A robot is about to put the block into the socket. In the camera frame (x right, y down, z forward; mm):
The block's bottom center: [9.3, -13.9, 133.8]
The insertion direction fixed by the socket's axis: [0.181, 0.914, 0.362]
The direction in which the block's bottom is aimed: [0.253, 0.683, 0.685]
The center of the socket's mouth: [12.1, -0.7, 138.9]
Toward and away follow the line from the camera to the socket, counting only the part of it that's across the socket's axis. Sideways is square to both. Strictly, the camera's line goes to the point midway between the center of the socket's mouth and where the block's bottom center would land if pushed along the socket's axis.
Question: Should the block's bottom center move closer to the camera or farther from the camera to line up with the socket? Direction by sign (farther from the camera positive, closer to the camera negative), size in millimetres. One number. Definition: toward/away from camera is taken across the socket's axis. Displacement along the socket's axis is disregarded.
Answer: -0.2
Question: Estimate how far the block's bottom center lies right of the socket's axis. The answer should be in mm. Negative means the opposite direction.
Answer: -0.2
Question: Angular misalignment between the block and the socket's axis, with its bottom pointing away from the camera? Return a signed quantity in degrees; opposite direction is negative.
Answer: 23
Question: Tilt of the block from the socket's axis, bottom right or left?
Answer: right
